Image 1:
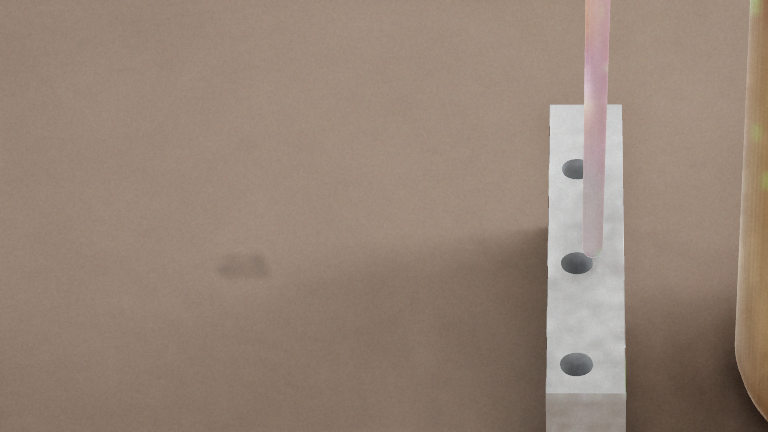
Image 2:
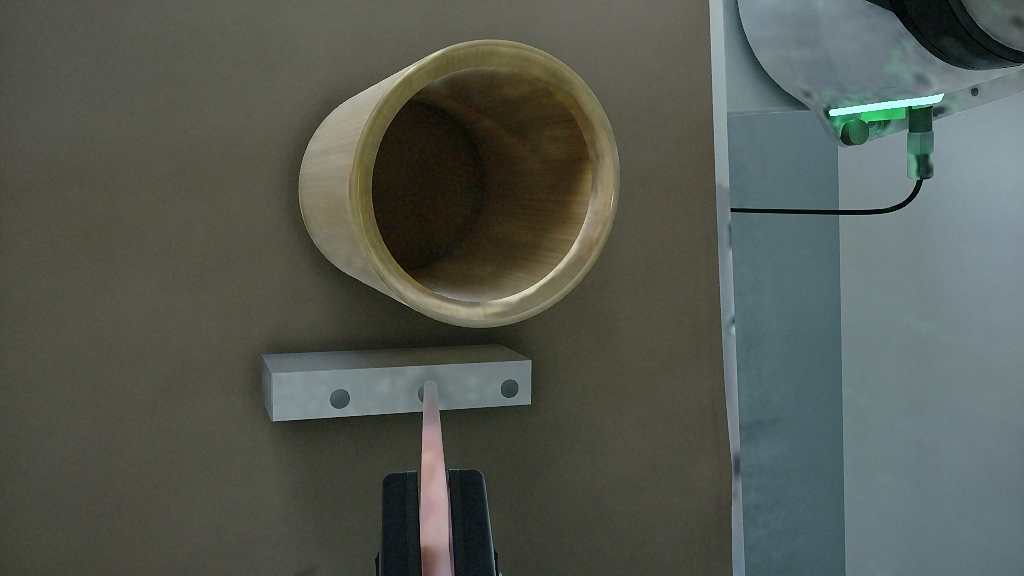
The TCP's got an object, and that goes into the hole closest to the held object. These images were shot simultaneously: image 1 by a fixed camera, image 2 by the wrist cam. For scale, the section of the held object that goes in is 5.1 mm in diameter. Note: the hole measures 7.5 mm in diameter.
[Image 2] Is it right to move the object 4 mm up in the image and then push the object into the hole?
Not yet. That move goes the wrong way. Swing the object's rear end 14.0° right, pivoting on its leading end. Shift the object 4 mm down in the image. Then slide it straight in.
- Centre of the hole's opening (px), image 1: [576, 263]
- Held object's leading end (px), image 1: [592, 255]
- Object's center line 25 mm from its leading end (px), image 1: [594, 160]
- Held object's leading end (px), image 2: [430, 385]
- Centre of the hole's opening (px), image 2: [427, 393]
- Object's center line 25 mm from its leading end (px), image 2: [430, 398]
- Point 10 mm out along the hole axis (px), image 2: [433, 399]
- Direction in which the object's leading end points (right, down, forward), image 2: [-0.09, -0.08, 0.99]
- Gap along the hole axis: 3 mm
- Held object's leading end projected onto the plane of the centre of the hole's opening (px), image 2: [428, 384]
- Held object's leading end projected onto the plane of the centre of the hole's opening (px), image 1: [592, 264]
